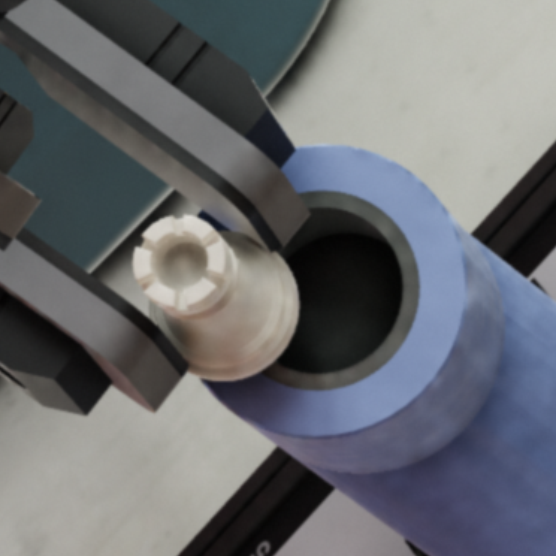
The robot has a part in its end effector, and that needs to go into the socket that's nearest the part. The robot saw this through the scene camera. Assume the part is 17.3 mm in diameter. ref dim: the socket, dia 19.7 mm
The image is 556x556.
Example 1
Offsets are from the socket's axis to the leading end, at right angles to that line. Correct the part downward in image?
No

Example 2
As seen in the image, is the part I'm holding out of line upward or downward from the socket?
downward

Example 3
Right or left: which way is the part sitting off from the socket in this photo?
left
